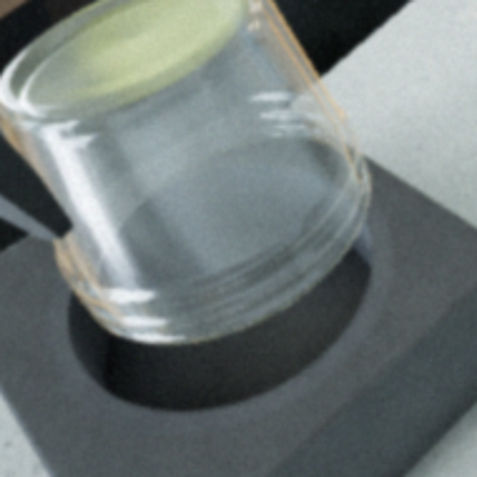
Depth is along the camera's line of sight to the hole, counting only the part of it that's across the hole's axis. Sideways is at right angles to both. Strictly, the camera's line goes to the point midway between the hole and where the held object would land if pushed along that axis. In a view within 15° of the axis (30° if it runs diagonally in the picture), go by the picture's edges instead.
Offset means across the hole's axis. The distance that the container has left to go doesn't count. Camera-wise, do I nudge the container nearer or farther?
nearer
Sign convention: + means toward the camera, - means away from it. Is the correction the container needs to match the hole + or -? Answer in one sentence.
The correction is +.
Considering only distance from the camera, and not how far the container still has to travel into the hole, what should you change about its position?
Move it closer to the camera
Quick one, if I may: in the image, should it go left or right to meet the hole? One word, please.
left
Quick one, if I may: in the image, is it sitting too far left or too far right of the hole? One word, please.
right
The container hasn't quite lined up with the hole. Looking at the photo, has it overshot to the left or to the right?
It has overshot to the right.
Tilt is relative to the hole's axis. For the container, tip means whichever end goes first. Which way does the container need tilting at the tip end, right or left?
Left
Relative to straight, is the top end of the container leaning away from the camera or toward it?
It leans 8.3 degrees away from the camera.
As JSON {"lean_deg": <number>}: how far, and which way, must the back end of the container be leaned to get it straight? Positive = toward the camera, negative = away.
{"lean_deg": 8.3}
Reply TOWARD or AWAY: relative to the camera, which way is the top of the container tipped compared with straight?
AWAY
